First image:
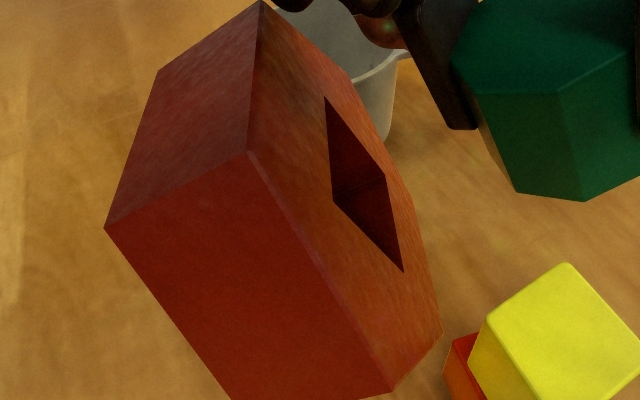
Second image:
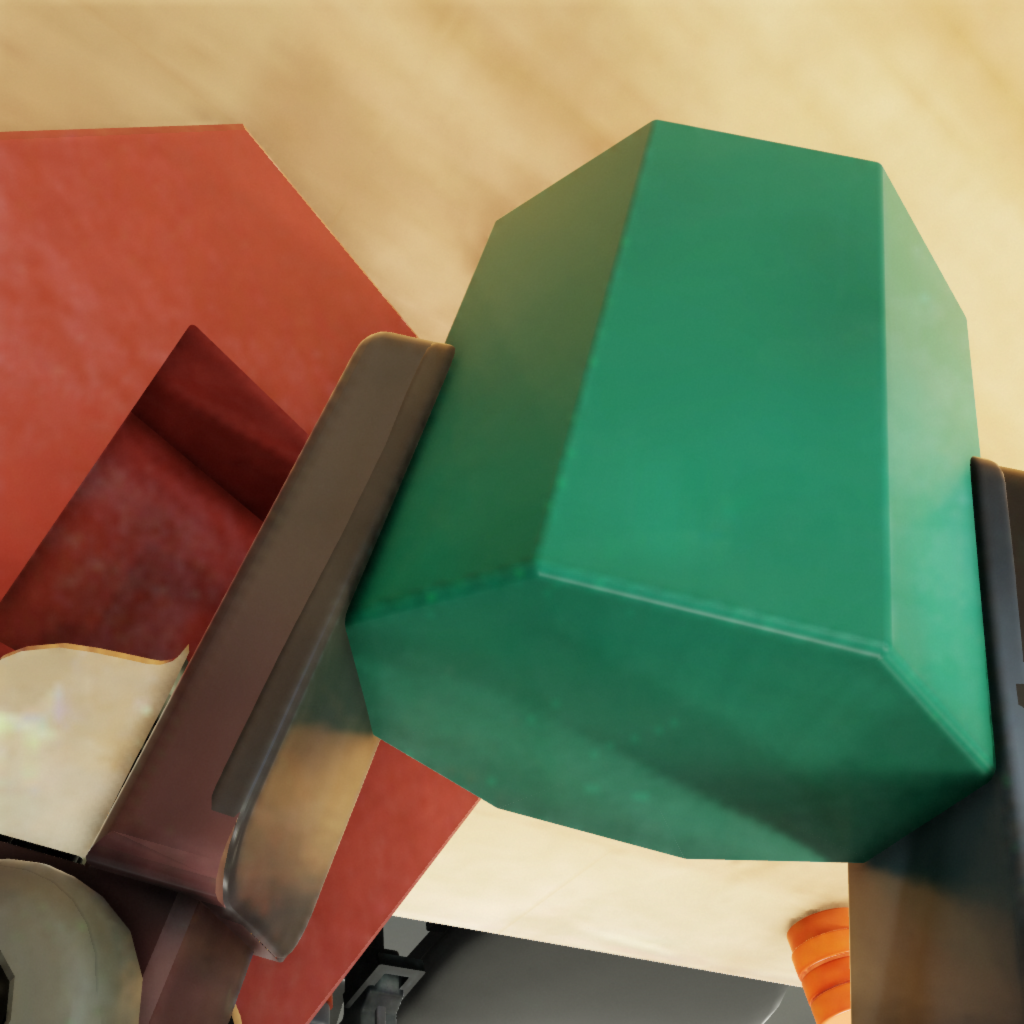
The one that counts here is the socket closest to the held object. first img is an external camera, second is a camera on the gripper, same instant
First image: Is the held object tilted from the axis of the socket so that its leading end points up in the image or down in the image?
down
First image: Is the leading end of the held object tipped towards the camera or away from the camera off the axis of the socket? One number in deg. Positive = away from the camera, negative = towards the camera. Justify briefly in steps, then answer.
Leading end at [483, 129]
30 mm back along its center line: [610, 58]
If it were straight, that would be at [621, 68]
The difference has a component of 4.5 px away from the camera
At about 1.44 px/mm, that's 4.5 / 1.44 = 3.1 mm
Its rear end leans asin(3.1 / 30) = 6° that way, so its leading end points towards the camera
So: -6
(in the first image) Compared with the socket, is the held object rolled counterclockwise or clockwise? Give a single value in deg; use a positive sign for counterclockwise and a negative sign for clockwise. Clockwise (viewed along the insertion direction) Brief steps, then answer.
Across its leading end, its midline runs from [467, 108] to [500, 153]
Matched to the socket, that would run from [467, 108] to [500, 153]
So it's rolled about 0°
So: 0
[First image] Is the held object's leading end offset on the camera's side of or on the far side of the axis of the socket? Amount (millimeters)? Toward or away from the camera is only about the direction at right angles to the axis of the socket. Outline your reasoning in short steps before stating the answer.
The first image: leading end at [483, 129], socket at [364, 184]
The second image: leading end at [490, 562], socket at [243, 566]
Let g be the gap along the axis, d the offset away from the first image's camera, and s the offset downward in the first image
s ≈ -0.7 mm
In the first image it looks 31.4 mm out along the axis: 0.96 g + 0.28 d = 31.4
In the second image it looks 3.5 mm across the axis (down is positive): -1.0 d - 0.03 s = 3.5
Solving: g = 33.7 mm, d = -3.5 mm
So: 3.5 mm to the camera's side
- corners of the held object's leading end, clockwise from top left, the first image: [442, 52], [476, 96], [519, 197], [487, 152]
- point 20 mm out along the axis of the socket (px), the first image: [432, 155]
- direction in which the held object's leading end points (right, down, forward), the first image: [-0.83, 0.48, 0.28]
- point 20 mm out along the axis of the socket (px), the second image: [375, 543]
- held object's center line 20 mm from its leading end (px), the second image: [688, 507]
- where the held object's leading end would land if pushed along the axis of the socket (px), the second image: [244, 598]
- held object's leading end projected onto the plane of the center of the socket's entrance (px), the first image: [360, 184]
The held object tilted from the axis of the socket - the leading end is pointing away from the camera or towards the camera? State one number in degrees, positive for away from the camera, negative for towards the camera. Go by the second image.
+6
